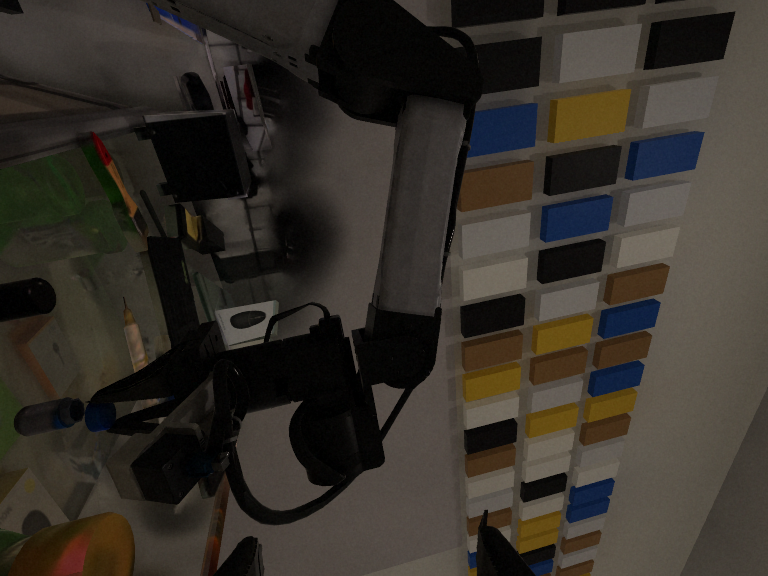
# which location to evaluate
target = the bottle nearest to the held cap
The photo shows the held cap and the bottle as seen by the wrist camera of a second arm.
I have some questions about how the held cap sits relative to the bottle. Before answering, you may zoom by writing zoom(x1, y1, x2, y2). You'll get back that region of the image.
zoom(40, 370, 140, 470)
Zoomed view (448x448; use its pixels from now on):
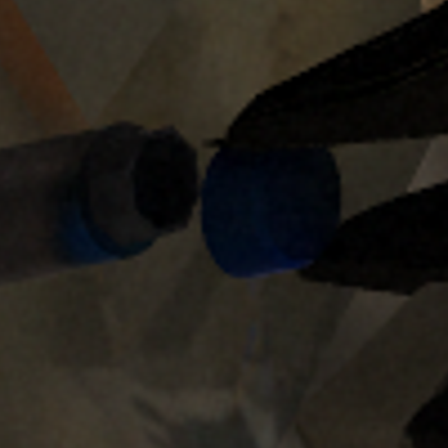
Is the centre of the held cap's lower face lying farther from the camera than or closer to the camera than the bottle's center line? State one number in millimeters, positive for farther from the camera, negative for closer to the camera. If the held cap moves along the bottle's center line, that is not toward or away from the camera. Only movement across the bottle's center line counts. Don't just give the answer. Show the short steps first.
Leading end at (246, 206), bottle at (165, 181)
Gap along the axis ≈ 16.8 mm
Pushed straight on, it lands at (150, 228)
Its miss has a component of 19.8 px closer to the camera
Scale that way ≈ 3.79 px/mm
Offset = 19.8 / 3.79 = 5.2 mm
So: -5.2
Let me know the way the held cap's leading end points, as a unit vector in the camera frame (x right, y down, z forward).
[-0.98, 0.18, -0.12]
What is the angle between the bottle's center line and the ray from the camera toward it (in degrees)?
57°
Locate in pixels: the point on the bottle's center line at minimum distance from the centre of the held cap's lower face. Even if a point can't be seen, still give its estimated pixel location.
(260, 160)
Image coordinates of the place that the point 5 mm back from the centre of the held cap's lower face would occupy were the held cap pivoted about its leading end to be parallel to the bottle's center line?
(275, 199)
